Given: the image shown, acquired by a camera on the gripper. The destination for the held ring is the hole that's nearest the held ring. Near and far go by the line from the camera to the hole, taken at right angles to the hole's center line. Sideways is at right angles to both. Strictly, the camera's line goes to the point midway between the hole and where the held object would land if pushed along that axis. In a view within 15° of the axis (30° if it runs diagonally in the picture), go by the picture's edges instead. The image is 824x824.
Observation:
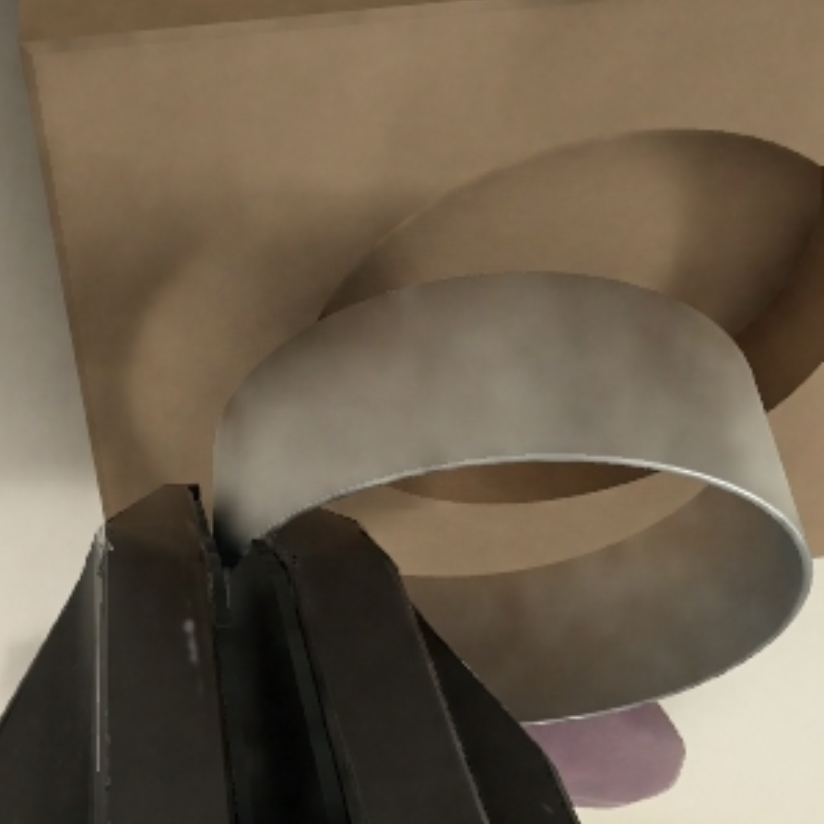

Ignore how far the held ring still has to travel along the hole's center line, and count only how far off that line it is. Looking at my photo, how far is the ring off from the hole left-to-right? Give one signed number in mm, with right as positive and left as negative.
-11.0 mm

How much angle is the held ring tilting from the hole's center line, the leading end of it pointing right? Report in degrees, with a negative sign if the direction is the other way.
5

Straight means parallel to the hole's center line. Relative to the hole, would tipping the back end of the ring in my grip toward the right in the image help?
Yes
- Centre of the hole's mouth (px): (570, 351)
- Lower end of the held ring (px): (470, 452)
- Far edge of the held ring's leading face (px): (515, 572)
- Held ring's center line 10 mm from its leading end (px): (482, 544)
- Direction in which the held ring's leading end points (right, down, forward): [0.07, -0.82, 0.57]
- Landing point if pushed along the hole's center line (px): (451, 379)
